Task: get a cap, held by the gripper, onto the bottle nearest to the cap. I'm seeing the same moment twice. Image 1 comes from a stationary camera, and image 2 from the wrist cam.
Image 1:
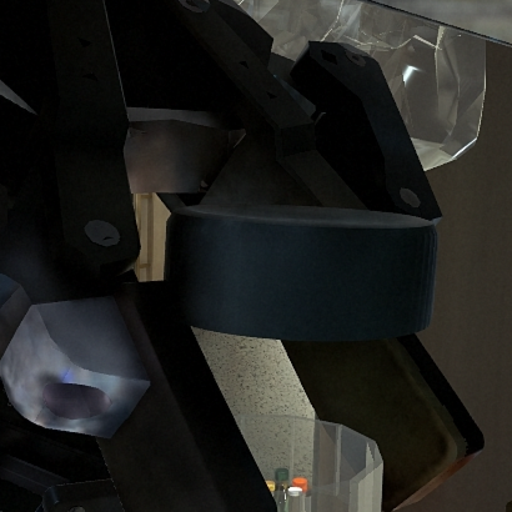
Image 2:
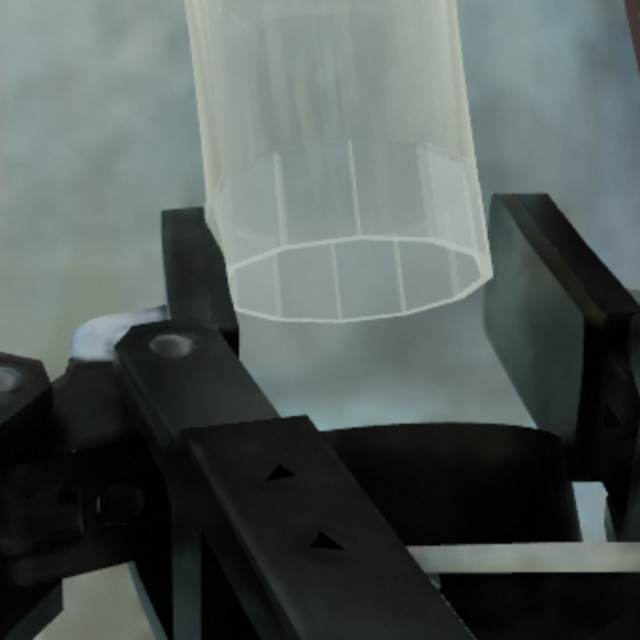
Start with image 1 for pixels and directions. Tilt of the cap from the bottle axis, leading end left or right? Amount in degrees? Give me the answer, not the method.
0.6° left
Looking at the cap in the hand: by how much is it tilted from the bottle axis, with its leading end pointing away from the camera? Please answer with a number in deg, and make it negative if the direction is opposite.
-0.2
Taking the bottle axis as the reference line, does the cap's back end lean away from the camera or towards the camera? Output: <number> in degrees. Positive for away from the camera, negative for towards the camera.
0.2
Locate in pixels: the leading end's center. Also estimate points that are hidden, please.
(297, 313)
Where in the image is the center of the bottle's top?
(268, 449)
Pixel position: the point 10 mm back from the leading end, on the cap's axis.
(300, 248)
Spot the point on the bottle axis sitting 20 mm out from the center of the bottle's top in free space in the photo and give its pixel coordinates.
(272, 321)
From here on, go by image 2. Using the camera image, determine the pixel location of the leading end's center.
(387, 455)
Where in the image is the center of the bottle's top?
(348, 284)
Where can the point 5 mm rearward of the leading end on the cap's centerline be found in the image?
(392, 497)
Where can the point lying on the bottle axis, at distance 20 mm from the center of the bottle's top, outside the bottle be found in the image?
(364, 441)
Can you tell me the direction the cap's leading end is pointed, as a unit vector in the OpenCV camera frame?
[-0.02, -0.93, 0.38]
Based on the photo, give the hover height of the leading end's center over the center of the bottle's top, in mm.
21.4
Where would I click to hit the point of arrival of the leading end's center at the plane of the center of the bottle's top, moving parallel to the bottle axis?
(369, 288)
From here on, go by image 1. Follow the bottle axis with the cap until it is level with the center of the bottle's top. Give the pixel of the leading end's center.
(291, 448)
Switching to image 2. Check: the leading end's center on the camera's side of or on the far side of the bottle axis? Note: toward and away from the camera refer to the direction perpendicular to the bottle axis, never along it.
Far side
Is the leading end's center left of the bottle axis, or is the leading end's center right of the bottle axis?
Right
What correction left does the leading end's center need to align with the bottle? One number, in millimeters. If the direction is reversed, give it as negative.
2.6
